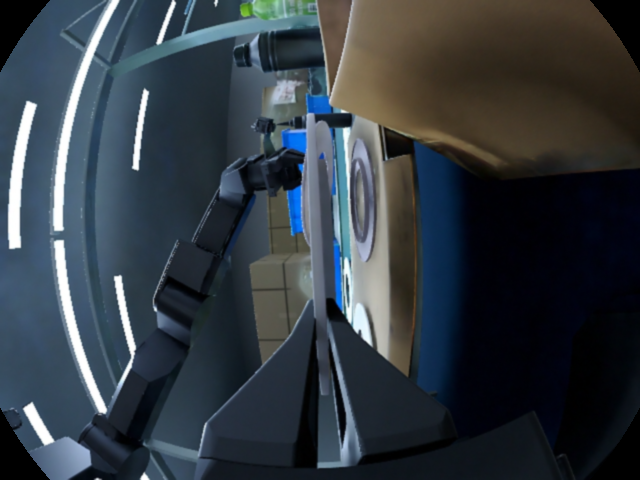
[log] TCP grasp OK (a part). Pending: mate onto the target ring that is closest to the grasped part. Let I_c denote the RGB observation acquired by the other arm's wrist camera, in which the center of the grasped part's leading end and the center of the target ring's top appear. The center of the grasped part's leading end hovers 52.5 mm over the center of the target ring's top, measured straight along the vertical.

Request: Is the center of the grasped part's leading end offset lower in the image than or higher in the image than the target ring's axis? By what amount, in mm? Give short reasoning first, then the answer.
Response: Leading end at (322,184), target ring at (355,200)
Gap along the axis ≈ 52.5 mm
Pushed straight on, it lands at (355,182)
Its miss has a component of 17.5 px up in the image
Scale that way ≈ 0.63 px/mm
Offset = 17.5 / 0.63 = 27.8 mm
Answer: 27.8 mm higher
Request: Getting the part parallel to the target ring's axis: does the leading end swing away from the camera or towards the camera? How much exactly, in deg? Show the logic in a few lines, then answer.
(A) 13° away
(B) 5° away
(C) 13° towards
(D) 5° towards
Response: If it were straight, the part would be seen about 89° from end-on
It's seen about 102° from end-on
Its tail end leans 102 - 89 = 13° away from the camera, so its leading end points towards the camera
Answer: A
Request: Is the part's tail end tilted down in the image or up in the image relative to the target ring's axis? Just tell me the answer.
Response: up
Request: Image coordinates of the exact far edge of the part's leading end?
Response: (332,187)
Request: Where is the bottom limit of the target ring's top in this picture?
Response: (357,242)
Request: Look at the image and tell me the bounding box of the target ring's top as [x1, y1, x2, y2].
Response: [349, 157, 364, 242]
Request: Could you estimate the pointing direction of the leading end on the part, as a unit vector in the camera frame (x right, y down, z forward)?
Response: [0.97, 0.12, -0.19]
